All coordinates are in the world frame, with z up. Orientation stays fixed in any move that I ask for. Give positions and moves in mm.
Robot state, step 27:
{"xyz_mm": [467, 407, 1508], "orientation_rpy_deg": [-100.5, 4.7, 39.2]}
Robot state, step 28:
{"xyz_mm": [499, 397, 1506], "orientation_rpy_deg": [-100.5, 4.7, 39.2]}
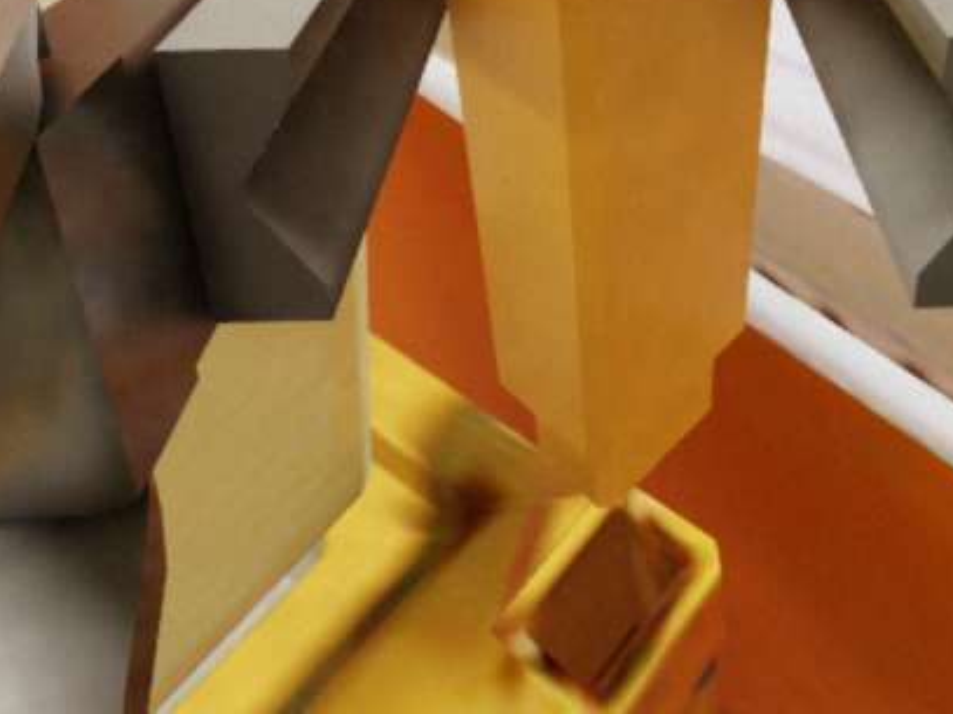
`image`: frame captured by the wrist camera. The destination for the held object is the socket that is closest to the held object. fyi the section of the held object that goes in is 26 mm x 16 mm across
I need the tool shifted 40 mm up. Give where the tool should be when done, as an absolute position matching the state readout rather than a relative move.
[499, 397, 1546]

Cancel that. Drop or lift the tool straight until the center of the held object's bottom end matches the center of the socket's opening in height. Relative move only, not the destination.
[0, 0, -34]
